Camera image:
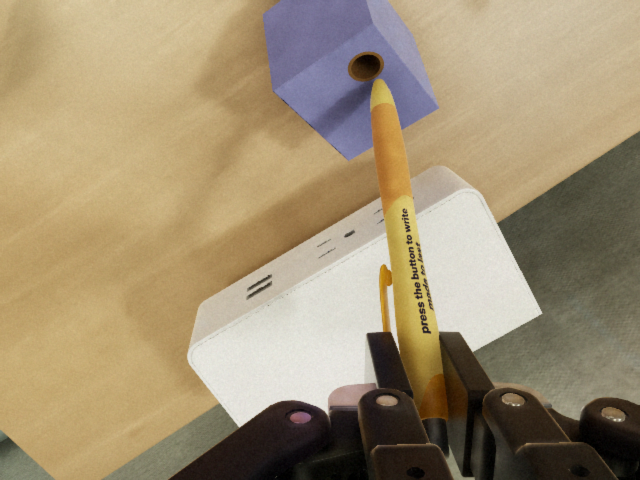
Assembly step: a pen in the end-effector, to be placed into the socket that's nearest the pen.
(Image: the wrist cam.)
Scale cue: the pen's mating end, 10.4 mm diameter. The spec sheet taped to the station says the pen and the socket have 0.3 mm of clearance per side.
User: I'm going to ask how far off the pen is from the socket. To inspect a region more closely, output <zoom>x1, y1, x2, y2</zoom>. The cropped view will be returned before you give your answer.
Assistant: <zoom>310, 40, 430, 160</zoom>
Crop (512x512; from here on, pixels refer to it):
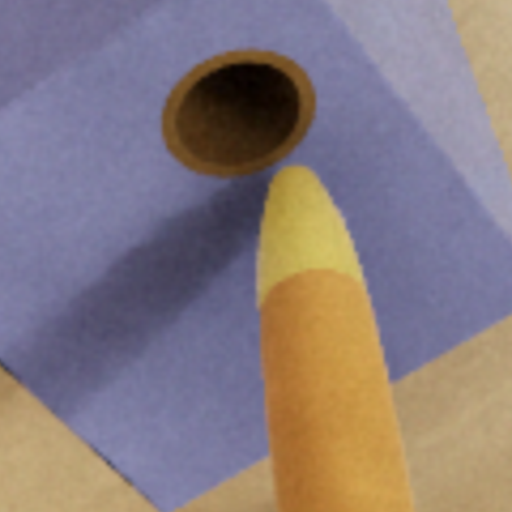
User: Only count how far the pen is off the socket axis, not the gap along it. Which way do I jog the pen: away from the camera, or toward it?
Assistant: toward
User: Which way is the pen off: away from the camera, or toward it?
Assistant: away
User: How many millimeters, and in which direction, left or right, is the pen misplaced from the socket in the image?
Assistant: 3.0 mm, right
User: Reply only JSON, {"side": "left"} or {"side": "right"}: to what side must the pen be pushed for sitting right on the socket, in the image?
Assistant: {"side": "left"}
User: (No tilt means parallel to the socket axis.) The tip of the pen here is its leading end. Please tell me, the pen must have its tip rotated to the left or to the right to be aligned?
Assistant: To the left.
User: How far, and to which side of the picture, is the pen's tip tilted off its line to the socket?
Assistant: 5° to the right
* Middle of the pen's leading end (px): (293, 181)
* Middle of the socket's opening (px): (238, 114)
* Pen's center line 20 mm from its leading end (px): (318, 341)
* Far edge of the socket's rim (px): (252, 161)
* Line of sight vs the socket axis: 40°
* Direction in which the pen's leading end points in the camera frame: [-0.05, -0.82, 0.57]
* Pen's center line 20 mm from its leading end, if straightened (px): (339, 337)
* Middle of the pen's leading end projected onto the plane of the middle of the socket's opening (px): (287, 158)
